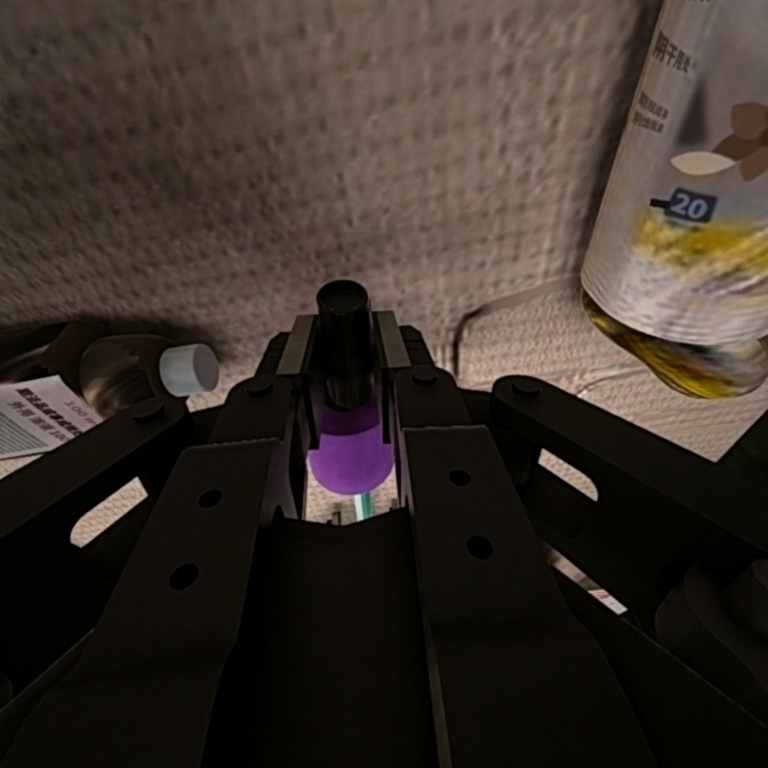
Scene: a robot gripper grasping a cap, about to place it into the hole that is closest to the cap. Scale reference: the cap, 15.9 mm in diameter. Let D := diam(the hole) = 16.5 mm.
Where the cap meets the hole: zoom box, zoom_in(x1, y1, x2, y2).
zoom_in(230, 260, 450, 480)
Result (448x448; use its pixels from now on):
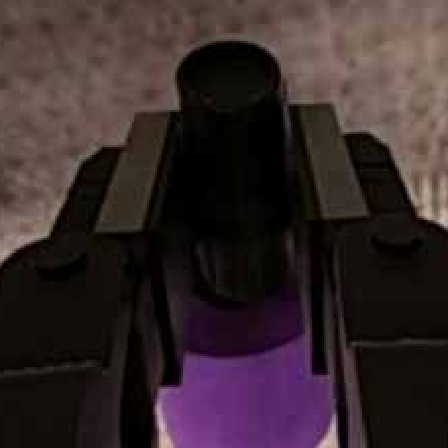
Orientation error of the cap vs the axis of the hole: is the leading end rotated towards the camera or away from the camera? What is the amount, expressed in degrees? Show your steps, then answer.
If it were straight, the cap would be seen about 43° from end-on
It's seen about 34° from end-on
Its rear end leans 43 - 34 = 9° towards the camera, so its leading end points away from the camera
Final answer: Away, 9°
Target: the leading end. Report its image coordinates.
[247, 265]
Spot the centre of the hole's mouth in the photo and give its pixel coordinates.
[234, 273]
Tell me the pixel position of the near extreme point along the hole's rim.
[237, 308]
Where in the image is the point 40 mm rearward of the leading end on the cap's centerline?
[230, 94]
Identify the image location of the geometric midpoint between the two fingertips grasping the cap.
[240, 186]
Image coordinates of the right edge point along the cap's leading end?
[292, 260]
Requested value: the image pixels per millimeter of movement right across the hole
5.7
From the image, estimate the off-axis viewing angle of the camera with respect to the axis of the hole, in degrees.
43°
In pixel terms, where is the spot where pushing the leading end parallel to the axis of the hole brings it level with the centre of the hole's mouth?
[248, 270]
